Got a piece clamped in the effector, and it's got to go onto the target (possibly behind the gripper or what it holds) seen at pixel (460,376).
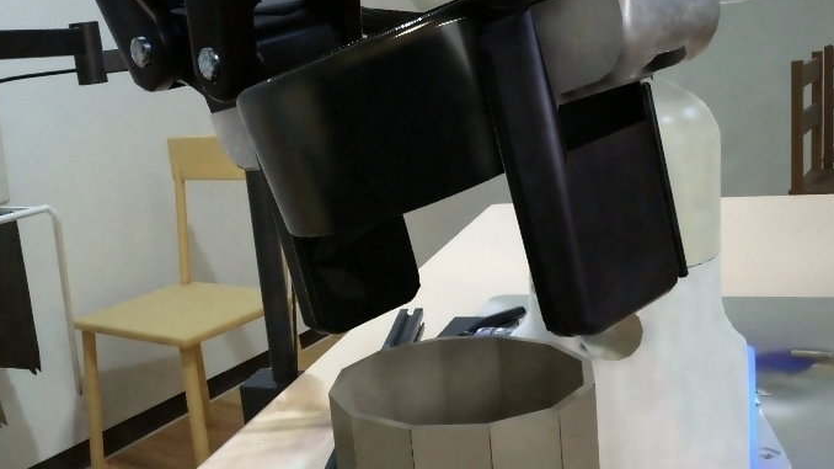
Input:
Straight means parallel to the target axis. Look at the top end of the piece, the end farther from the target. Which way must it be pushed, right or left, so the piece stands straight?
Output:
Right
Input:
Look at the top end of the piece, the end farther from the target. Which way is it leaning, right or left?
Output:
Left
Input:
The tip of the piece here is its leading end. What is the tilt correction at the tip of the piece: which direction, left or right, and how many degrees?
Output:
Left, 14°
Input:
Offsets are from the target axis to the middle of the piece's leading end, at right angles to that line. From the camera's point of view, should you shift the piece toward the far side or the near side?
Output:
The far side
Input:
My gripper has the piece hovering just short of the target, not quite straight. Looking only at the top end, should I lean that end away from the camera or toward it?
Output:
Away from the camera.
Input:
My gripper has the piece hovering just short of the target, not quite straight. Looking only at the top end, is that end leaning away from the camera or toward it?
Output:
Toward the camera.
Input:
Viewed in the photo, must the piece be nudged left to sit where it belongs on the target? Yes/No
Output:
No
